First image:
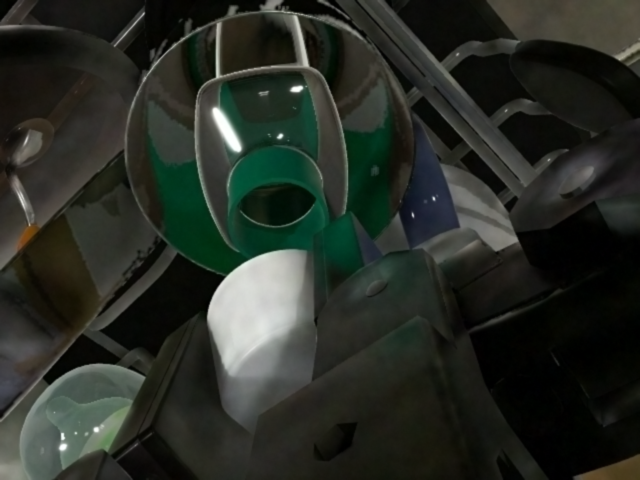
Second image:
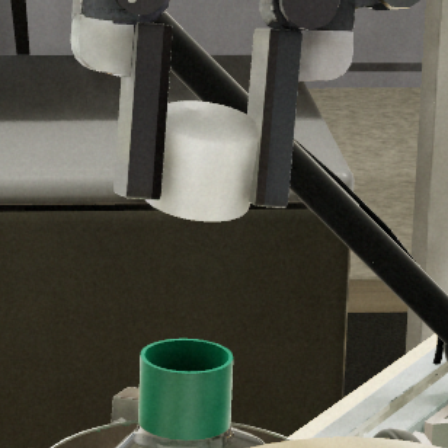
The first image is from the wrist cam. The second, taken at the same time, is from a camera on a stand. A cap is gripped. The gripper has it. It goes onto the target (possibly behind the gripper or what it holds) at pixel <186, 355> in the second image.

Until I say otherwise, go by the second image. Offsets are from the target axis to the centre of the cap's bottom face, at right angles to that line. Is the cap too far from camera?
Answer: Yes
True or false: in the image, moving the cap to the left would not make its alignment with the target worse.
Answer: True
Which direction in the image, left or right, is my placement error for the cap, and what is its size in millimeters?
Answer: Right, 0.9 mm
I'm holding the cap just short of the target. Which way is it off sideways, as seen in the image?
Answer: Right.
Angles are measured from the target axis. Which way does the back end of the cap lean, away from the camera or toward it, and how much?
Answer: Toward the camera, 4.7 degrees.
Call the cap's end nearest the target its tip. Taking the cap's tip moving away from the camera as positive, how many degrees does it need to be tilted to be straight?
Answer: -4.7°
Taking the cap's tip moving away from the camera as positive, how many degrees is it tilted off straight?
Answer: 4.7°
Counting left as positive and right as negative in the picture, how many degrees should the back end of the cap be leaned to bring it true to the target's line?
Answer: 7.0°
